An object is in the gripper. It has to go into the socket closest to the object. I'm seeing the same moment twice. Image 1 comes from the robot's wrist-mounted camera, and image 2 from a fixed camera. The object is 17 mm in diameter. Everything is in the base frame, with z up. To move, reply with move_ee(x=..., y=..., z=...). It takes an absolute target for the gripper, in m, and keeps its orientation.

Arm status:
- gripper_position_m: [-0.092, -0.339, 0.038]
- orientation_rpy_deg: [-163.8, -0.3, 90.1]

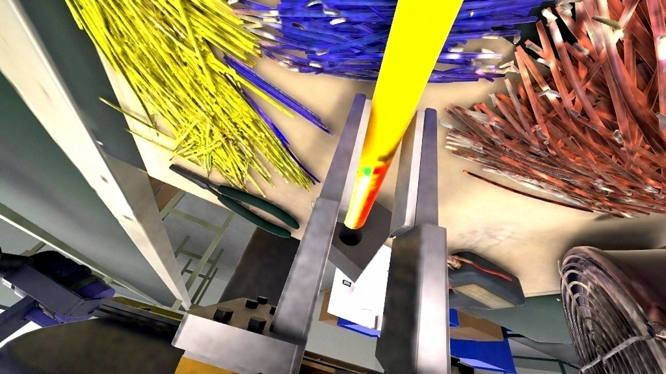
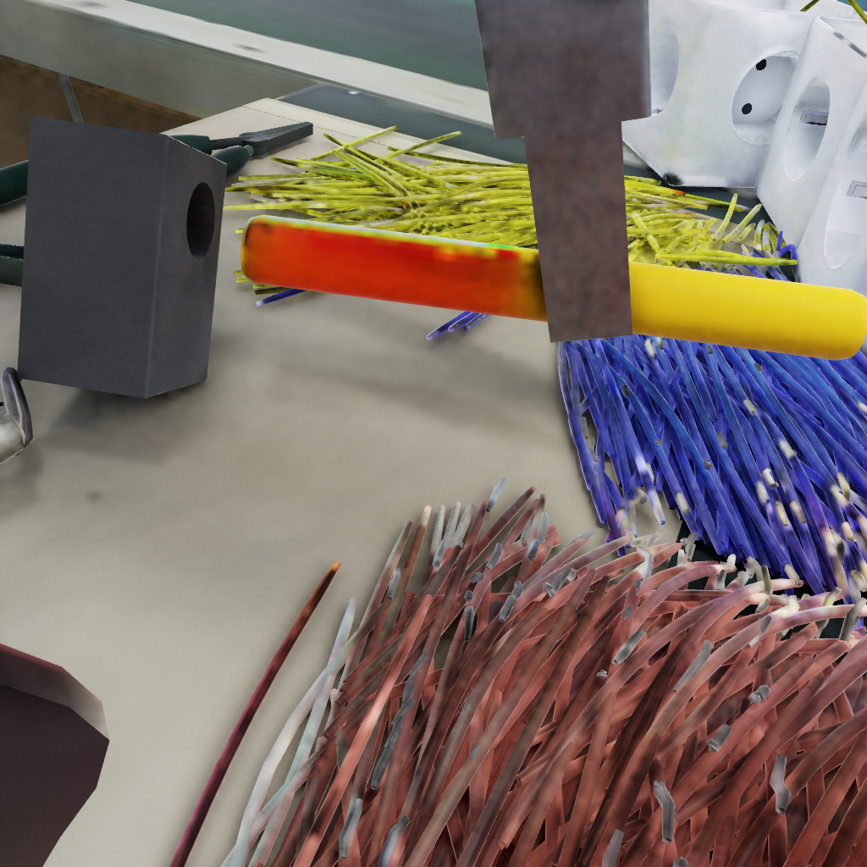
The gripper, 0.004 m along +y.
move_ee(x=-0.092, y=-0.335, z=0.038)

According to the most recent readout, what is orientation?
[-163.8, -0.3, 90.1]
